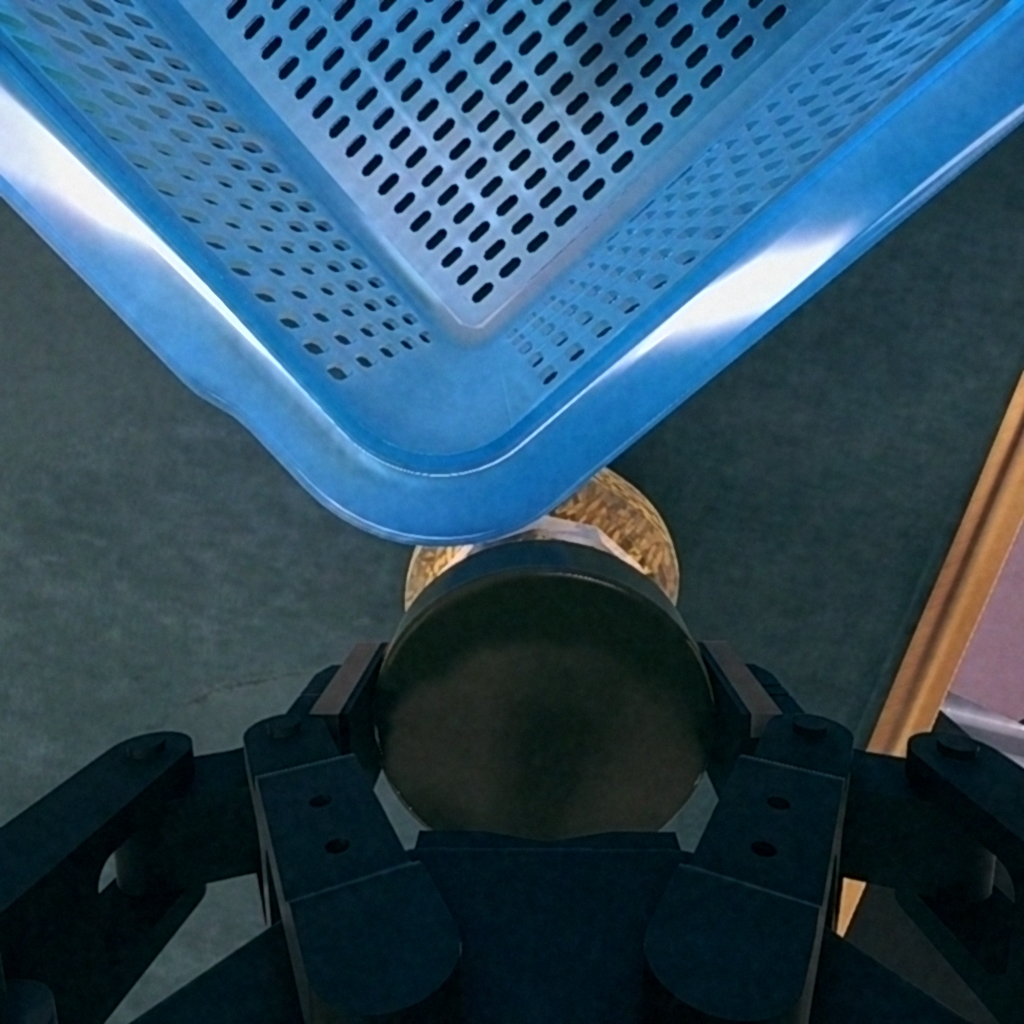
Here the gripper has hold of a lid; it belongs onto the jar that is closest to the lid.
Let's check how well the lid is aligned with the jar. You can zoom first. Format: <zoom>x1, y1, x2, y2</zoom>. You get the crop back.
<zoom>370, 350, 800, 780</zoom>
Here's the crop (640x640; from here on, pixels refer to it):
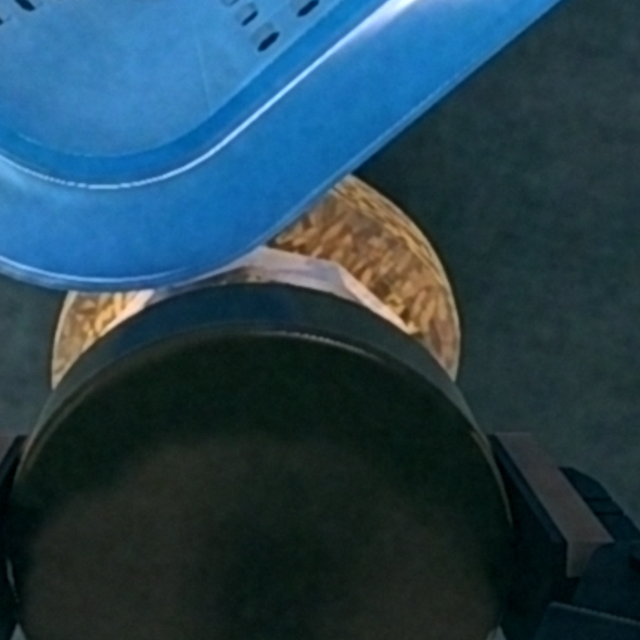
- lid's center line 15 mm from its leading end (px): (256, 556)
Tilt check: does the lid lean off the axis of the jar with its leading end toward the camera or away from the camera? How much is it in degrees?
toward, 3.0 degrees
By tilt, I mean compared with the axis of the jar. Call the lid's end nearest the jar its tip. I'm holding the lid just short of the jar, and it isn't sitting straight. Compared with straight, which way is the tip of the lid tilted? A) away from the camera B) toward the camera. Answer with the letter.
B
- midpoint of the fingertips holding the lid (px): (255, 500)
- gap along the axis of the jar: 16.0 mm
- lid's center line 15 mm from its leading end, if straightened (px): (256, 550)
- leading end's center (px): (254, 495)
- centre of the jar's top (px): (255, 445)
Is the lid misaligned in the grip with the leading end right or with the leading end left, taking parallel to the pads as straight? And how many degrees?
left, 0.2 degrees
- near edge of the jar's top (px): (251, 267)
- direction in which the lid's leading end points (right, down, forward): [0.03, -0.28, 0.96]
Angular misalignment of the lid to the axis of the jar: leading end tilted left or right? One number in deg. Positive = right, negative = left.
-0.2
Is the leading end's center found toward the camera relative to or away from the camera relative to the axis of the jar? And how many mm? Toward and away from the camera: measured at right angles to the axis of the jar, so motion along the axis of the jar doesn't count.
away, 0.4 mm
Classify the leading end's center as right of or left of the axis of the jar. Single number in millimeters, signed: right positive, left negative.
-0.3
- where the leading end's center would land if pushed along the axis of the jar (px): (253, 448)
